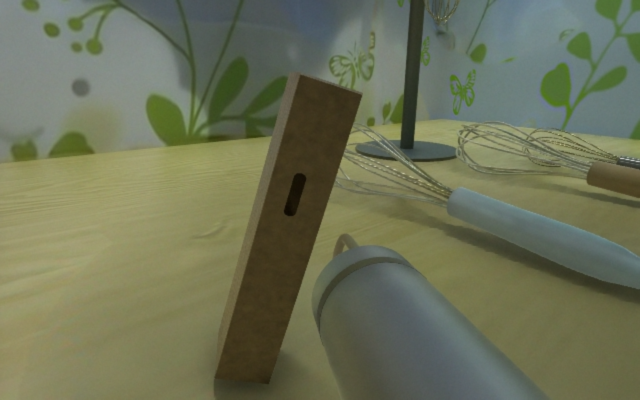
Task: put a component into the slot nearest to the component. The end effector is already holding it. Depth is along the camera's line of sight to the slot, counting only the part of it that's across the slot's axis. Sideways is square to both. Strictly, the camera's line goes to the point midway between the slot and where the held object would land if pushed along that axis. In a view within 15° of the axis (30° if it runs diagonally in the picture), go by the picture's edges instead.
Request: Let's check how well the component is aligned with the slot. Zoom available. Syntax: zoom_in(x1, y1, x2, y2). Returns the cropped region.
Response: zoom_in(200, 130, 420, 350)
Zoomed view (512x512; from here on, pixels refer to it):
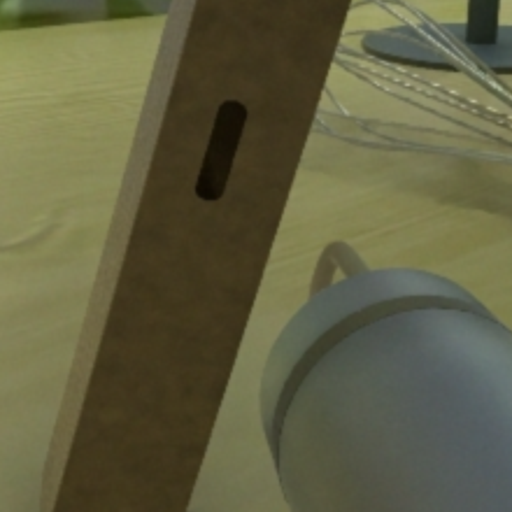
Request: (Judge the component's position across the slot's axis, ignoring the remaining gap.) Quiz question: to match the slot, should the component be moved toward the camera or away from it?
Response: Toward it
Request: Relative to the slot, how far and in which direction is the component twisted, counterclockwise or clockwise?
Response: It's twisted 6° counterclockwise.
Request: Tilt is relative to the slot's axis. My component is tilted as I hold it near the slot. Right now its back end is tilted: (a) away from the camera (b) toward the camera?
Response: b
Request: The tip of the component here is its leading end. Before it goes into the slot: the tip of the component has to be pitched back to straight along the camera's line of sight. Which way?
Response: Toward the lens
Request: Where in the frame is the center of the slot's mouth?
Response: (221, 151)
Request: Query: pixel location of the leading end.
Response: (318, 281)
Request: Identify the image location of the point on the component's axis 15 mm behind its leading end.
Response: (359, 347)
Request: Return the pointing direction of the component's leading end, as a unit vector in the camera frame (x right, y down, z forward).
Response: [-0.18, -0.23, 0.96]
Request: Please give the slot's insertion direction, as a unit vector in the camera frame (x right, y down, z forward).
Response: [-0.19, -0.30, 0.93]
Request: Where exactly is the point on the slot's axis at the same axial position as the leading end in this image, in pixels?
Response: (261, 242)
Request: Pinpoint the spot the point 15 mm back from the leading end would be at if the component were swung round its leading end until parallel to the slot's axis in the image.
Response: (360, 359)
